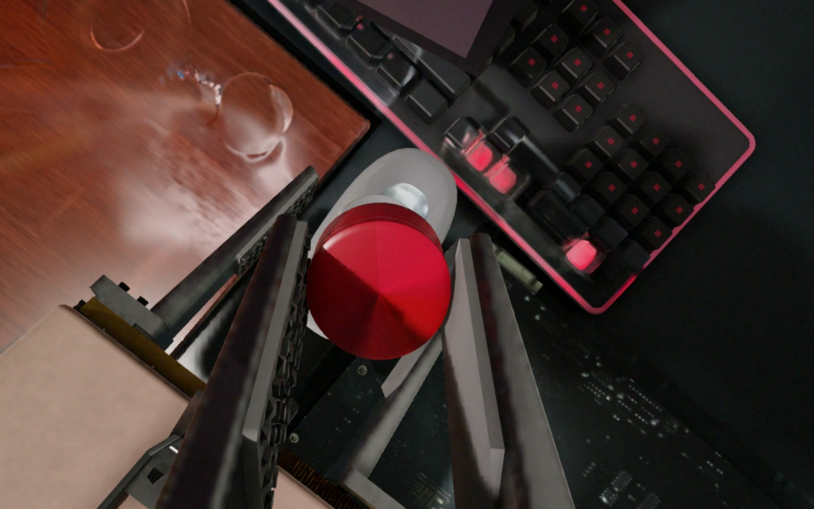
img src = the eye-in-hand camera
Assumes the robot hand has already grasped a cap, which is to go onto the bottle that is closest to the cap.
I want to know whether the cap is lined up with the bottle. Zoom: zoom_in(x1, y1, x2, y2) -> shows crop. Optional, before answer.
zoom_in(230, 170, 470, 410)
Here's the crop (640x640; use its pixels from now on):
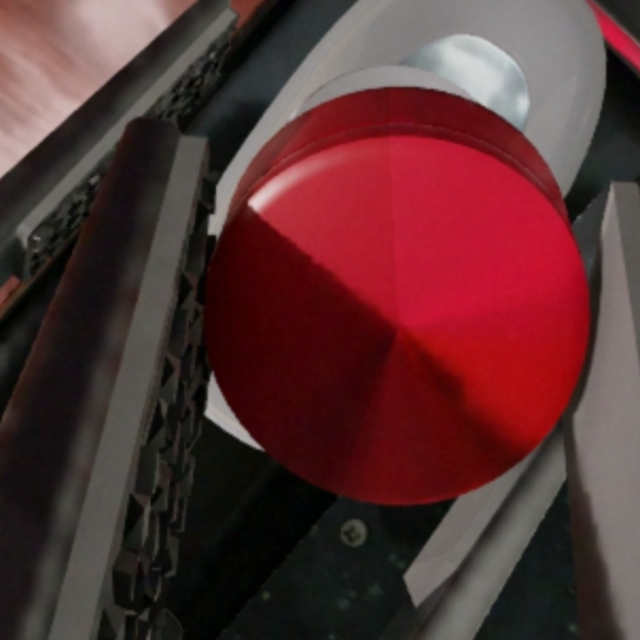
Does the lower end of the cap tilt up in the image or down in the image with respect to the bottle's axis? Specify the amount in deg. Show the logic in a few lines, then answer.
Lower end at [399, 258]
10 mm back along its center line: [399, 295]
If it were straight, that would be at [401, 261]
The difference has a component of 34.6 px down in the image
At about 12.48 px/mm, that's 34.6 / 12.48 = 2.8 mm
Its upper end leans asin(2.8 / 10) = 16° that way, so its lower end points up in the image
=> Up, 16°
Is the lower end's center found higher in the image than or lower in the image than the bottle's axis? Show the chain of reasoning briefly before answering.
Lower end at [399, 258], bottle at [392, 183]
Gap along the axis ≈ 27.2 mm
Pushed straight on, it lands at [396, 254]
Its miss has a component of 70.3 px down in the image
Scale that way ≈ 9.48 px/mm
Offset = 70.3 / 9.48 = 7.4 mm
=> Lower
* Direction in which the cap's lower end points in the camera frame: [-0.05, -0.27, 0.96]
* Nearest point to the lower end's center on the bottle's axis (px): [395, 173]
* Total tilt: 16°
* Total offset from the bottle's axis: 7.4 mm
